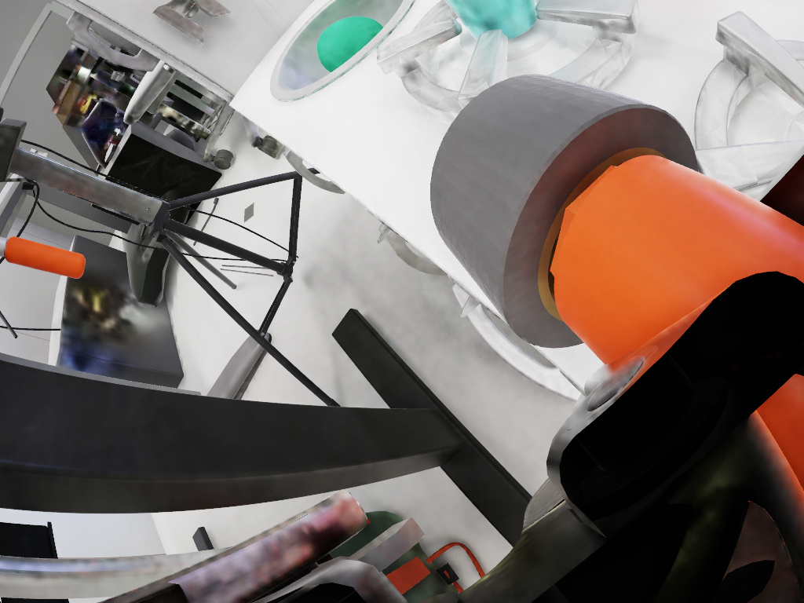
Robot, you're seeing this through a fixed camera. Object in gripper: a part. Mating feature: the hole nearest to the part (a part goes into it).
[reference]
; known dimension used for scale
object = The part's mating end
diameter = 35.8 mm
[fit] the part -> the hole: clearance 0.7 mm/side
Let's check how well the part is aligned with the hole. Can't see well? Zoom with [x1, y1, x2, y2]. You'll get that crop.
[314, 10, 804, 500]
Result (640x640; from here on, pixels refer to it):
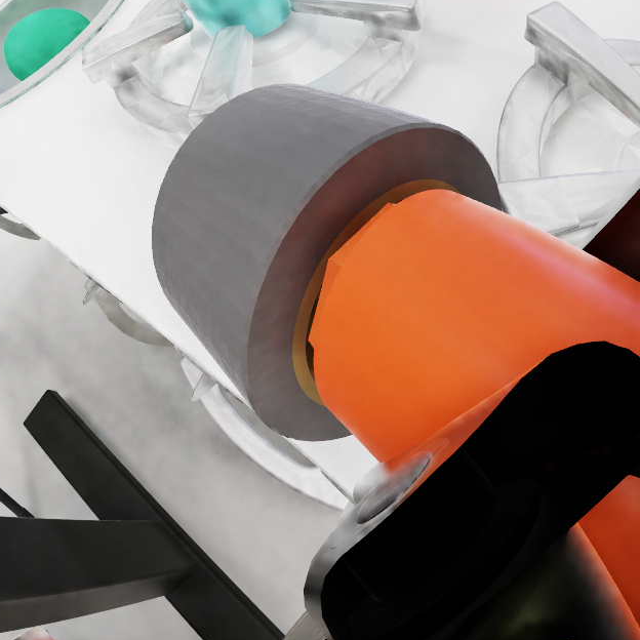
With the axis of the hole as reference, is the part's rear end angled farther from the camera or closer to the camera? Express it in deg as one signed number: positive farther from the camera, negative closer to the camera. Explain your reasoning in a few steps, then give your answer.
If it were straight, the part would be seen about 56° from end-on
It's seen about 52° from end-on
Its rear end leans 56 - 52 = 4° closer to the camera, so its leading end points farther from the camera
Final answer: -4
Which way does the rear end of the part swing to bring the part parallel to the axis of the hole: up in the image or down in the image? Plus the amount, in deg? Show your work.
Leading end at (390, 299)
30 mm back along its center line: (553, 424)
If it were straight, that would be at (548, 437)
The difference has a component of 12.0 px up in the image
At about 8.81 px/mm, that's 12.0 / 8.81 = 1.4 mm
Its rear end leans asin(1.4 / 30) = 3° that way, so its leading end points down in the image
Final answer: down, 3 deg
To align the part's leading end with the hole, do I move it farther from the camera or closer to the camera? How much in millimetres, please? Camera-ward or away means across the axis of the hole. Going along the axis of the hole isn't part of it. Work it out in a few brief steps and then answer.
Leading end at (390, 299), hole at (398, 304)
Gap along the axis ≈ 3.5 mm
Pushed straight in, it lands at (375, 288)
Its miss has a component of 28.4 px closer to the camera
Scale that way ≈ 3.7 px/mm
Offset = 28.4 / 3.7 = 7.7 mm
Final answer: farther, 7.7 mm
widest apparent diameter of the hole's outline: 227 px
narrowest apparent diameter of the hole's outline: 130 px
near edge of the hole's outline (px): (335, 258)
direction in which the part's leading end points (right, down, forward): [-0.27, -0.54, 0.80]
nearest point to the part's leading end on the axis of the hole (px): (412, 316)
